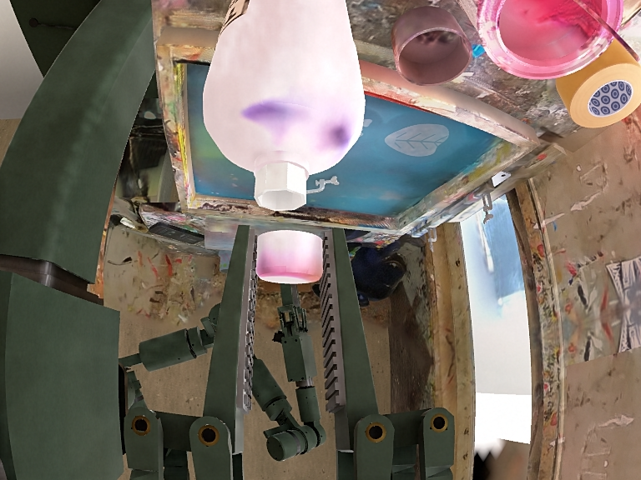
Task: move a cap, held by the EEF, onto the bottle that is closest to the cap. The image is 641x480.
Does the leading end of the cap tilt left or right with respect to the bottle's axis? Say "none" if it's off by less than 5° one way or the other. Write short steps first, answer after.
Leading end at [289, 241]
10 mm back along its center line: [289, 264]
If it were straight, that would be at [289, 264]
The difference has a component of 0.2 px left
At about 2.44 px/mm, that's 0.2 / 2.44 = 0.1 mm
Its back end leans asin(0.1 / 10) = 1° that way, so its leading end points right
Answer: none
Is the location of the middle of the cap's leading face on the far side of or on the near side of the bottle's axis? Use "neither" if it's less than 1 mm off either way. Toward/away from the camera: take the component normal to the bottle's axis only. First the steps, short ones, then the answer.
Leading end at [289, 241], bottle at [280, 200]
Gap along the axis ≈ 16.7 mm
Pushed straight on, it lands at [290, 205]
Its miss has a component of 4.4 px to the far side
Scale that way ≈ 0.99 px/mm
Offset = 4.4 / 0.99 = 4.4 mm
Answer: Far side
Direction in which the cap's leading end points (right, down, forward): [-0.01, -0.95, 0.32]
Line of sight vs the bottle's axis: 64°
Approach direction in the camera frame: [-0.02, -0.95, 0.32]
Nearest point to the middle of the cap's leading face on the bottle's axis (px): [279, 237]
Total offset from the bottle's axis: 6.3 mm
